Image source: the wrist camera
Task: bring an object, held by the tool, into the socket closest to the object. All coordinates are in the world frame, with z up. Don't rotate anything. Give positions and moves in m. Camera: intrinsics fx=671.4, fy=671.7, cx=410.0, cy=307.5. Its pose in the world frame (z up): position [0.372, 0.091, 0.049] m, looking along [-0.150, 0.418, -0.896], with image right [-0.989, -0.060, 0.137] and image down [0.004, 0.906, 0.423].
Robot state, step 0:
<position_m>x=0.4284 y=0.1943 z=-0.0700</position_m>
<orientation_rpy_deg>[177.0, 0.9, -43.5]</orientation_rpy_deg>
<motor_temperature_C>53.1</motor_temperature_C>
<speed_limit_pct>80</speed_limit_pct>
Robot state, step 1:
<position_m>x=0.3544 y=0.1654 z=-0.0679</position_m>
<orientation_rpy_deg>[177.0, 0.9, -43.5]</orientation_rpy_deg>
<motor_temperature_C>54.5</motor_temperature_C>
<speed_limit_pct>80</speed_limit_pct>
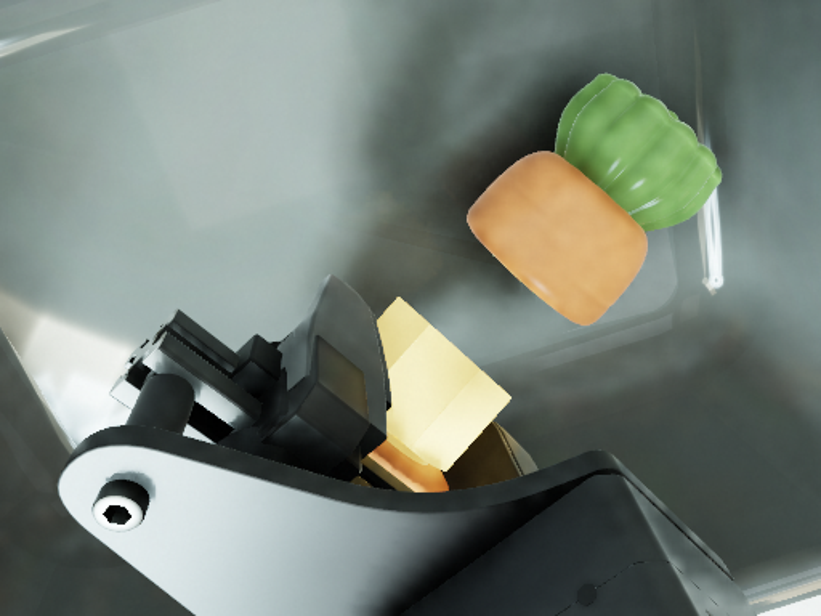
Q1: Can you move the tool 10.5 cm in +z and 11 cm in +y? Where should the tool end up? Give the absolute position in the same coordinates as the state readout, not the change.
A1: x=0.3544 y=0.2754 z=0.0371
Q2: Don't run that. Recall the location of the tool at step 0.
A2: x=0.4284 y=0.1943 z=-0.0700
